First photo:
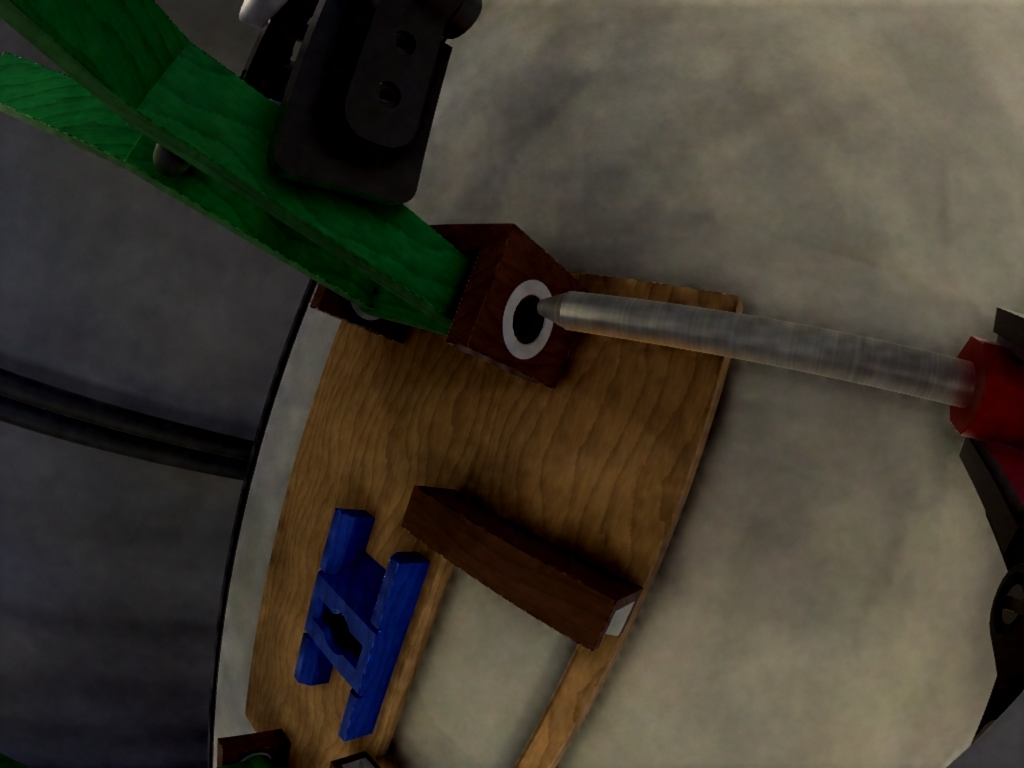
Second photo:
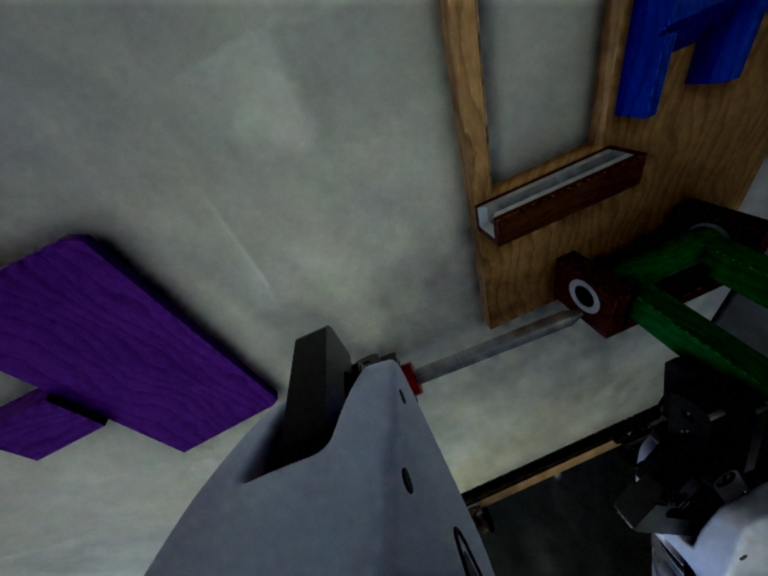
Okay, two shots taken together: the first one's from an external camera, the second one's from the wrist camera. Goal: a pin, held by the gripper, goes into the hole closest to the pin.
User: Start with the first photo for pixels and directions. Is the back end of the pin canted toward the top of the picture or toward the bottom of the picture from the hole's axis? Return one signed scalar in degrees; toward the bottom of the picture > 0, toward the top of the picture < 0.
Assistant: -2
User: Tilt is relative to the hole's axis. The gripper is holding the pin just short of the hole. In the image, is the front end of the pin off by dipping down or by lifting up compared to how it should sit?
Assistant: down
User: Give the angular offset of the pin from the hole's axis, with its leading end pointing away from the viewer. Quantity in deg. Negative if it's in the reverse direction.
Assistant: -6
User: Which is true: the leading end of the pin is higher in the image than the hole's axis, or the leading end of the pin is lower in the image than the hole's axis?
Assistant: Higher
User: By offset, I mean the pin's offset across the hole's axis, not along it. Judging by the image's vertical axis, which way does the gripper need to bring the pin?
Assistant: Down
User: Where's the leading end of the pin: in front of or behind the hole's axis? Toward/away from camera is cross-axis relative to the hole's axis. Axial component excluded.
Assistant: In front
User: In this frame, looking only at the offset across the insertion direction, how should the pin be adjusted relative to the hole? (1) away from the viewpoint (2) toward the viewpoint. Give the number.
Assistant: 1
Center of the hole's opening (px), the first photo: (529, 319)
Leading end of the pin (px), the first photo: (540, 306)
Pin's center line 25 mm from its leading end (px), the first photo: (640, 320)
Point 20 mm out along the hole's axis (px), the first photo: (595, 332)
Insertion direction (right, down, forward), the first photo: [-0.75, -0.23, 0.61]
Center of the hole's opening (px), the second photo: (584, 296)
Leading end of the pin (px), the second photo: (581, 312)
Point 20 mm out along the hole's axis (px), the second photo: (551, 310)
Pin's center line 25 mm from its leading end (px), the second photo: (536, 330)
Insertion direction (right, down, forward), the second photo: [0.91, -0.41, 0.00]
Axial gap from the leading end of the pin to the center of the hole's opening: 7.8 mm
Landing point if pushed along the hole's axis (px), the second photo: (594, 306)
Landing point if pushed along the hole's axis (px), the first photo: (515, 303)
